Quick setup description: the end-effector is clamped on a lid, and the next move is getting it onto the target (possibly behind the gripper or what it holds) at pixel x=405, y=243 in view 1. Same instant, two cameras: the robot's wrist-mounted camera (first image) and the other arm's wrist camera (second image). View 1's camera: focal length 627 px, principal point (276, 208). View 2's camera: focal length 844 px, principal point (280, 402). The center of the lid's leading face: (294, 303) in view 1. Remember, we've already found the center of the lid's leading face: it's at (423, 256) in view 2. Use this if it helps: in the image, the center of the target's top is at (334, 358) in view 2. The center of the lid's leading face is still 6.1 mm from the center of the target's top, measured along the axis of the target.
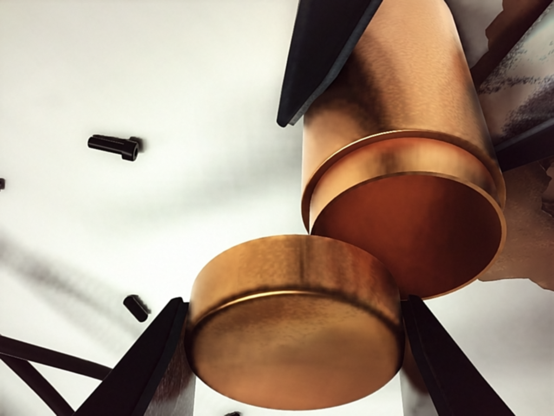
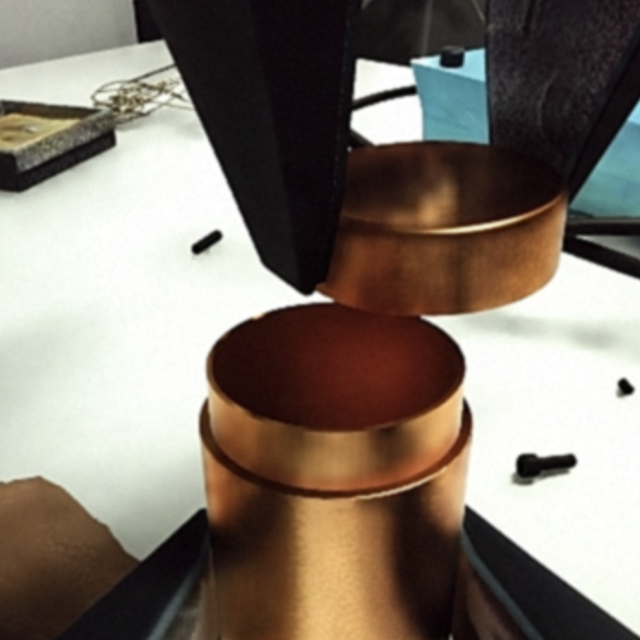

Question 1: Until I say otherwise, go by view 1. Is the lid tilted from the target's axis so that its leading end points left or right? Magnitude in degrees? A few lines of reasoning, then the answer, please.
Leading end at (294, 303)
10 mm back along its center line: (294, 358)
If it were straight, that would be at (292, 358)
The difference has a component of 1.7 px right
At about 6.66 px/mm, that's 1.7 / 6.66 = 0.3 mm
Its rear end leans asin(0.3 / 10) = 2° that way, so its leading end points left
Final answer: left, 2°

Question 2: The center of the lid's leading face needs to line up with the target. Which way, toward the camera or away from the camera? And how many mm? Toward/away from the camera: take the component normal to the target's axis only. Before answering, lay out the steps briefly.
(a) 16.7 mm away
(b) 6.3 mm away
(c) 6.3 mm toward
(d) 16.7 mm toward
View 1: leading end at (294, 303), target at (405, 243)
View 2: leading end at (423, 256), target at (334, 358)
Let g be the gap along the axis, d the offset away from view 1's camera, and s the offset to the right in view 1
s ≈ -18.0 mm
In view 1 it looks 7.5 mm out along the axis: 0.75 g + 0.66 d + 0.08 s = 7.5
In view 2 it looks 11.4 mm across the axis (right is positive): -0.56 d - 0.83 s = 11.4
Solving: g = 6.4 mm, d = 6.3 mm
Final answer: c
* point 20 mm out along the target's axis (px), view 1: (420, 354)
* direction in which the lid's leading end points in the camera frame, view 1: [0.02, -0.70, 0.71]
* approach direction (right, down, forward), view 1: [0.05, -0.70, 0.71]
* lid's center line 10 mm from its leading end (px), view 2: (426, 180)
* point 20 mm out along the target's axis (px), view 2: (334, 193)
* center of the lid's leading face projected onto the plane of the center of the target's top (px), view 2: (420, 299)
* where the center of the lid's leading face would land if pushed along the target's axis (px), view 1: (295, 274)

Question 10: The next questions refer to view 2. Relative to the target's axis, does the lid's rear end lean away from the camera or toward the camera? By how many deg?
toward, 1°
